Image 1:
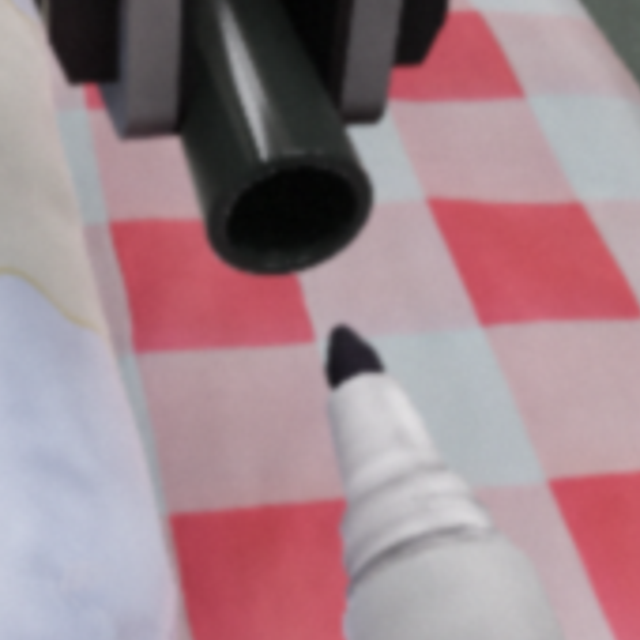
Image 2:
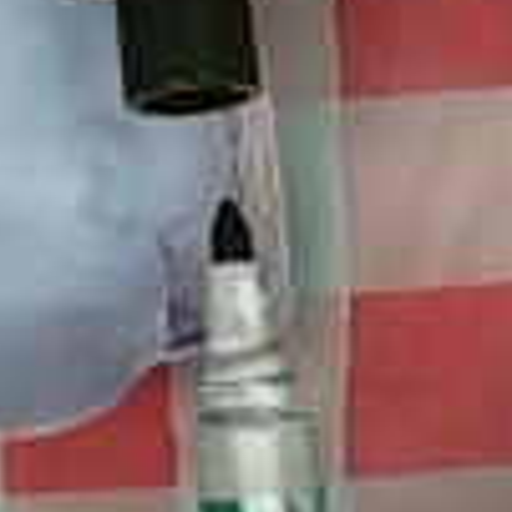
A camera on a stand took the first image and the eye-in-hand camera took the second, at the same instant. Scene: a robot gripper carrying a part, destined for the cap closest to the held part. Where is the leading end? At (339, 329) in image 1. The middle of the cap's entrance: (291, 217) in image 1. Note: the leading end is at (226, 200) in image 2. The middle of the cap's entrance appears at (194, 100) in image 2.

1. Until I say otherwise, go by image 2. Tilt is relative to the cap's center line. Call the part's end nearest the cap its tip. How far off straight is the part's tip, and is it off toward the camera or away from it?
2°, toward the camera
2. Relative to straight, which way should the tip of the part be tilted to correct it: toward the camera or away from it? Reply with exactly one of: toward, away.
away
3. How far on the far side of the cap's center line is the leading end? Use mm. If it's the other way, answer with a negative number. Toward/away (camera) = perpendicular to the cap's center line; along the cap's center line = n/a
3.5
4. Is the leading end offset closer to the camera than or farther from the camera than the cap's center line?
farther
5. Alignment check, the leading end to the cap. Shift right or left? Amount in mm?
left, 2.4 mm
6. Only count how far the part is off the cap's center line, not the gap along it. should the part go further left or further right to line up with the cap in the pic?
further left
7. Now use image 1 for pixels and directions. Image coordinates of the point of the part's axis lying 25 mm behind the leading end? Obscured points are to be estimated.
(429, 573)
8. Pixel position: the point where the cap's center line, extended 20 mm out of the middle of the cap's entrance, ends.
(354, 381)
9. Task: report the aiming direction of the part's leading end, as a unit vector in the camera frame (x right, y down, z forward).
[-0.23, -0.69, 0.68]
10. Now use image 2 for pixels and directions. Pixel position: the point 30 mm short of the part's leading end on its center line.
(255, 447)
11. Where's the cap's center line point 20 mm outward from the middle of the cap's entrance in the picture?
(214, 275)
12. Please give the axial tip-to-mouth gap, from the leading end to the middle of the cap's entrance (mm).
11.0 mm
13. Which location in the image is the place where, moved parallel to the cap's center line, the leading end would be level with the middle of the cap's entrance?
(215, 105)
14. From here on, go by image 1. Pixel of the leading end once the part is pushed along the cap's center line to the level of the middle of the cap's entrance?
(306, 243)
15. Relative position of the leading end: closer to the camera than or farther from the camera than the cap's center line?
farther
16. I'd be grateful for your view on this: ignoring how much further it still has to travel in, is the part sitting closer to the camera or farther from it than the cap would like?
farther
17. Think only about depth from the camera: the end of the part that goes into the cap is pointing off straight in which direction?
Toward the camera
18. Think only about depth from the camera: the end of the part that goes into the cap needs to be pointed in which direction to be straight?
Away from the camera
